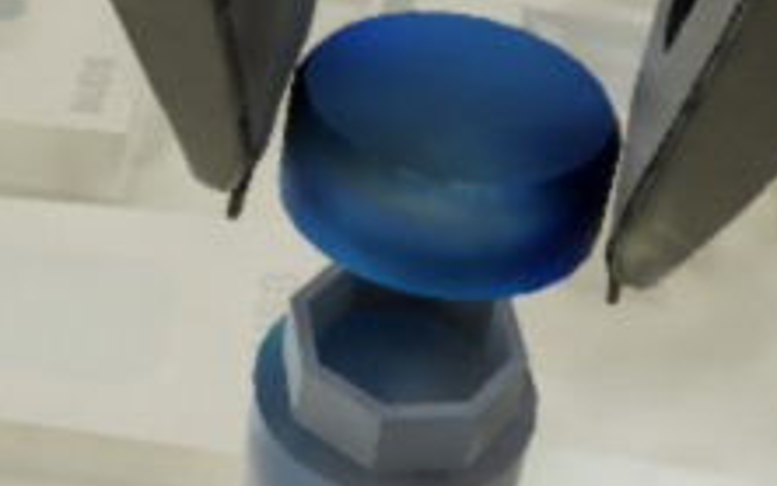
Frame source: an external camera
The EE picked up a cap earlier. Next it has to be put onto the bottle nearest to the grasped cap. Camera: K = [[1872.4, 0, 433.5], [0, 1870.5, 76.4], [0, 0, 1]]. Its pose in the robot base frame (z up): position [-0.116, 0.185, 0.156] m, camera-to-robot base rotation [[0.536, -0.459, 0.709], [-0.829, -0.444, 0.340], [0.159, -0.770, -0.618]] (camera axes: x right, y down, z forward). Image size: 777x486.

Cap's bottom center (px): (440, 195)
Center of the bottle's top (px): (409, 328)
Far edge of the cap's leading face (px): (459, 108)
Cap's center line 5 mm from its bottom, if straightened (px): (450, 148)
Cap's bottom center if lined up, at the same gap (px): (438, 195)
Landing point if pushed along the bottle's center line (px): (411, 328)

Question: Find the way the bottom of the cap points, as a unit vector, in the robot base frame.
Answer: [-0.09, -0.06, -0.99]

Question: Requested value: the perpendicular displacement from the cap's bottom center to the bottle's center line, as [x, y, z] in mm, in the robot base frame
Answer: [-0.1, 0.1, 0.0]

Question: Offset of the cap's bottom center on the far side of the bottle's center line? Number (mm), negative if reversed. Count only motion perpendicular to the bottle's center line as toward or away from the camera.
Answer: 0.1

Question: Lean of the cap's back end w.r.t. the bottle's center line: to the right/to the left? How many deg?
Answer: 1° left

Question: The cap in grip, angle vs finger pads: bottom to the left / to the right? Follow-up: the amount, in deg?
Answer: 0°

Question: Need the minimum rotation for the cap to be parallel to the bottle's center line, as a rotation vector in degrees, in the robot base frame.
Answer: [4, -5, 0]

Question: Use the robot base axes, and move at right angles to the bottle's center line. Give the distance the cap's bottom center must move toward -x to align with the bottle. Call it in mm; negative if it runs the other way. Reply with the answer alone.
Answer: 0.1

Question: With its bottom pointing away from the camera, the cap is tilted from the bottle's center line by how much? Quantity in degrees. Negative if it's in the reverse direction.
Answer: -6
